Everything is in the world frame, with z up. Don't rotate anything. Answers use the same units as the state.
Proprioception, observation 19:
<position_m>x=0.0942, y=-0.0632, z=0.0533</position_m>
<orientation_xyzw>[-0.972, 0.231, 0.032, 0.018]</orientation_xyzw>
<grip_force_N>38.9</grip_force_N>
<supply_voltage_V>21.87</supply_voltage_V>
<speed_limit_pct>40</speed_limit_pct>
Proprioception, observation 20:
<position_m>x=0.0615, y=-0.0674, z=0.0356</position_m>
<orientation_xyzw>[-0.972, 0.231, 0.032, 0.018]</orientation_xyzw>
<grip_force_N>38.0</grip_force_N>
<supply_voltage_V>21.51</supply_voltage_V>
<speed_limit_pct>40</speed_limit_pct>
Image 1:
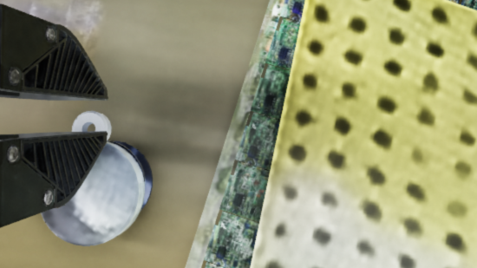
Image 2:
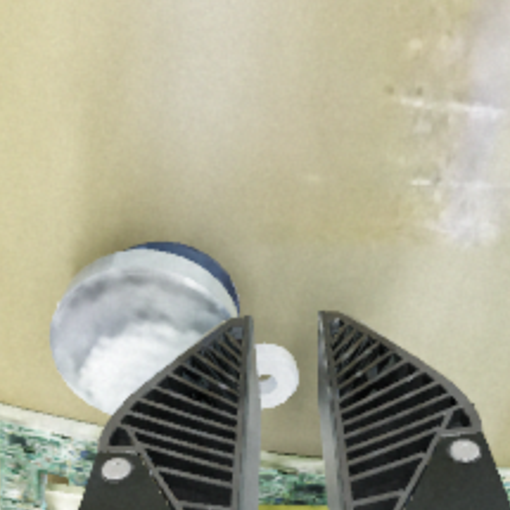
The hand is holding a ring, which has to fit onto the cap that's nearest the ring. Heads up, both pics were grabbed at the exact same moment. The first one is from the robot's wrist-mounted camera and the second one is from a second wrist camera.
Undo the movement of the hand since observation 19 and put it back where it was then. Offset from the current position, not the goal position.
x=0.0327, y=0.0042, z=0.0177
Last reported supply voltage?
21.51 V
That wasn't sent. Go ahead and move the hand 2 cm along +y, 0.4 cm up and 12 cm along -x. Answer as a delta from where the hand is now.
x=-0.1200, y=0.0200, z=0.0040
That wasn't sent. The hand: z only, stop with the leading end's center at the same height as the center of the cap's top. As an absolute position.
x=0.0615, y=-0.0674, z=0.0309
